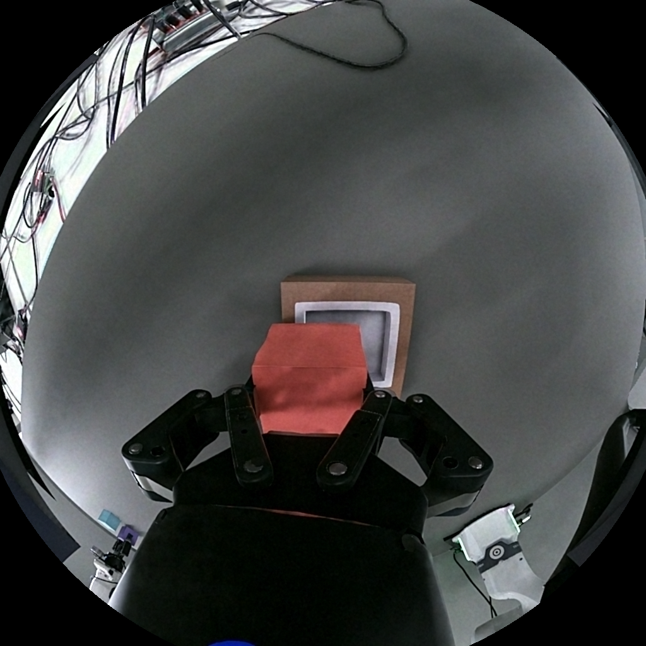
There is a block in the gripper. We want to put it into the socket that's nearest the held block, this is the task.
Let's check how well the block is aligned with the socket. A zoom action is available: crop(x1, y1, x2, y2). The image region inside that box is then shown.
crop(220, 220, 470, 470)
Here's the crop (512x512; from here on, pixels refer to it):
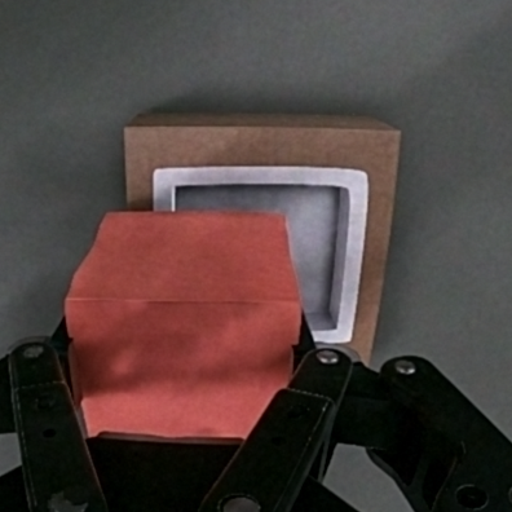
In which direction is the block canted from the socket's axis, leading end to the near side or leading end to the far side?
Near side
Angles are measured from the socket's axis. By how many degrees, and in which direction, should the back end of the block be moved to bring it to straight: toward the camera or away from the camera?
2°, toward the camera
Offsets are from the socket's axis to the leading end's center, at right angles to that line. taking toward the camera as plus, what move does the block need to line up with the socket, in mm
+4.8 mm
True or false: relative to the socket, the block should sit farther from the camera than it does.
False
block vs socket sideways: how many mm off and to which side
24.2 mm, left
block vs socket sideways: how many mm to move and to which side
24.2 mm, right
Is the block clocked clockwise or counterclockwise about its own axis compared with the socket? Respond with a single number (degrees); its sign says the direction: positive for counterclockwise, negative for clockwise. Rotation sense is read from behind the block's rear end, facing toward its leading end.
0
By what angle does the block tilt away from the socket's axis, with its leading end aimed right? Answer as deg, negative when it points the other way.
1
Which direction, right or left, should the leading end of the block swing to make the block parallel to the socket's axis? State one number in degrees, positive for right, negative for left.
-1
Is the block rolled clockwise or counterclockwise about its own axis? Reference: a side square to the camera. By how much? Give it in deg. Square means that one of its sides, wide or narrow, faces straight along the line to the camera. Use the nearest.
4° counterclockwise
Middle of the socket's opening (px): (260, 263)
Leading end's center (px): (197, 286)
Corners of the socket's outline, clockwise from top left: (170, 183), (353, 184), (336, 330), (174, 332)
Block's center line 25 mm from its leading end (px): (194, 324)
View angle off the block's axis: 30°
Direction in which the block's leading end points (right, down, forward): [0.01, -0.36, 0.93]
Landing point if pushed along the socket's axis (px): (197, 279)
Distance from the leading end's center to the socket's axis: 24.6 mm
